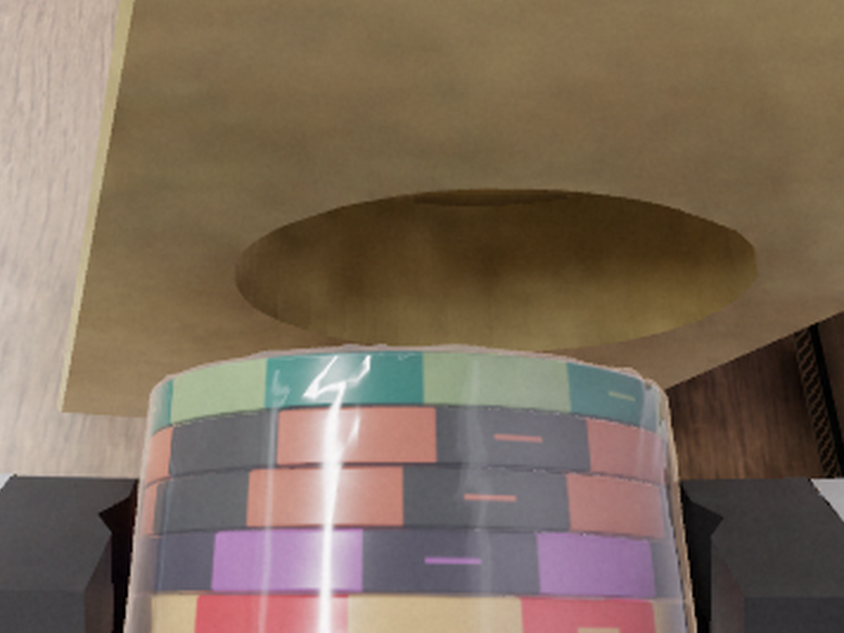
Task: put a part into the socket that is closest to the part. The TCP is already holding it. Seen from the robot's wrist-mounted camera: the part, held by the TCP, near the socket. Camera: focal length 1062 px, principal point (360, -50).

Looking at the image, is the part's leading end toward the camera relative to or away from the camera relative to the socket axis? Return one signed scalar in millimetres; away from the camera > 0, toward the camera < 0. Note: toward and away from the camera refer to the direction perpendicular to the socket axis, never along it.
3.0
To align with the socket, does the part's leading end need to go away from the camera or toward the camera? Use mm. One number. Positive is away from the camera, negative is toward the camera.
-3.0
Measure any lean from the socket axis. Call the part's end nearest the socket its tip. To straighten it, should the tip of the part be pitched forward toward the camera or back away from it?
The tip should be pitched back away from the camera.
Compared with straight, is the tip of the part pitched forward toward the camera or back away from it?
The tip is pitched forward toward the camera.
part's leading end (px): (406, 393)
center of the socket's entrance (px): (491, 287)
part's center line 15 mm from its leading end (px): (408, 610)
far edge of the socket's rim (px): (486, 353)
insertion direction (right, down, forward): [0.02, -0.82, 0.57]
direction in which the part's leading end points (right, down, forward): [0.01, -0.85, 0.53]
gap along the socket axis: 7.6 mm
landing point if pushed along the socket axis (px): (405, 298)
